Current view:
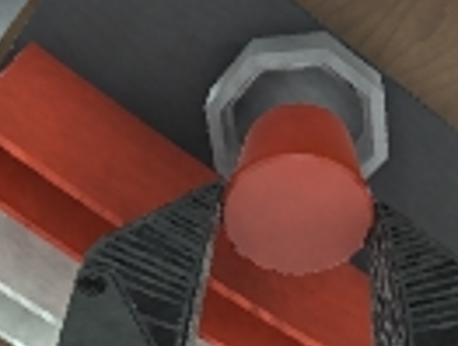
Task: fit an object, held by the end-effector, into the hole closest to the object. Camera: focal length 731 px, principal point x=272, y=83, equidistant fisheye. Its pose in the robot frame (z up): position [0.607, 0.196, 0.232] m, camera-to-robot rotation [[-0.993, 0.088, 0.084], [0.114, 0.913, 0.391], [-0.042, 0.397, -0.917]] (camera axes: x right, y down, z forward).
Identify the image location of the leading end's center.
x=298, y=149

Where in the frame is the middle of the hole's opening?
x=298, y=134

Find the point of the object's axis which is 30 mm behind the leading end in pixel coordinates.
x=297, y=210

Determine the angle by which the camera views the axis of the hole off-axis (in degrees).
27.4°

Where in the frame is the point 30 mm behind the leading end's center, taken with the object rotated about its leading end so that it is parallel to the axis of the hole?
x=297, y=203

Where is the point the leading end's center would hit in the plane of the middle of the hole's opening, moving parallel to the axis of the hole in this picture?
x=299, y=139

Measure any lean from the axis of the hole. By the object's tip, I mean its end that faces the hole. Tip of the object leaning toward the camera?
Yes

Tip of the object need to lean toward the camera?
No

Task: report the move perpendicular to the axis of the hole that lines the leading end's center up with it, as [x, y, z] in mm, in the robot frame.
[0.1, -1.8, 0.0]

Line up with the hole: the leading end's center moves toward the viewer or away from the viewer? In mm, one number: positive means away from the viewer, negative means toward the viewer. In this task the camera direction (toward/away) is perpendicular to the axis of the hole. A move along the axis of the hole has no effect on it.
-1.8

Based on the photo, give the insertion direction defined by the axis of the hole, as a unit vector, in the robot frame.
[0.00, 0.00, -1.00]

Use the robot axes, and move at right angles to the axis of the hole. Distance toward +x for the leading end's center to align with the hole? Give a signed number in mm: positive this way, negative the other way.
+0.1

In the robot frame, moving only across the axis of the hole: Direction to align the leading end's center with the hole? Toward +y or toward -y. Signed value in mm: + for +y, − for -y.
-1.8
